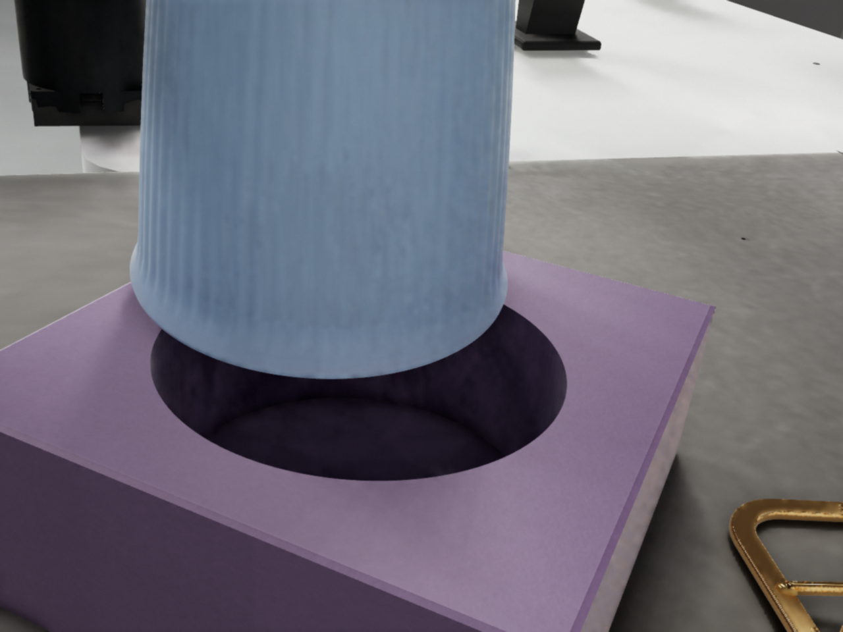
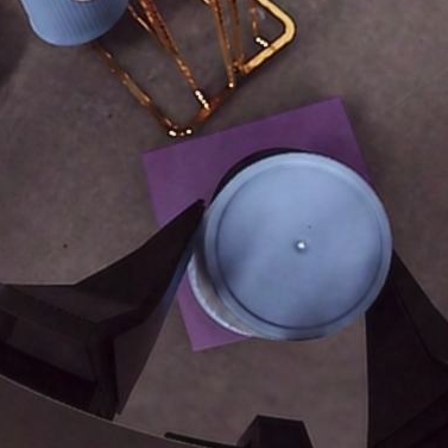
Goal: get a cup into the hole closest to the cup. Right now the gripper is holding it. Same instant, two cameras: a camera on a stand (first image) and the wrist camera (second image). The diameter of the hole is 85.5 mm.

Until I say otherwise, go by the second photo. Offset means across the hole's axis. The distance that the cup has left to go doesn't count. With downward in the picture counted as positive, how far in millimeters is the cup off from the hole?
+23.8 mm
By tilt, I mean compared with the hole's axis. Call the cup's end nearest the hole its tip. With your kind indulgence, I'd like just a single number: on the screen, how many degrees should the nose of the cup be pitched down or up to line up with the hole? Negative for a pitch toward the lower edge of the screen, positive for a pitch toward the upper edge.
+5°
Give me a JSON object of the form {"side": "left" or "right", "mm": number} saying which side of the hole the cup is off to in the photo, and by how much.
{"side": "left", "mm": 10.6}
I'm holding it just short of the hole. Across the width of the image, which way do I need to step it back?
To the right.
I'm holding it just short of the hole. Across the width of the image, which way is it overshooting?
To the left.
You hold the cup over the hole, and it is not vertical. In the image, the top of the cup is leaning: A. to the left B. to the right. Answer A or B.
B
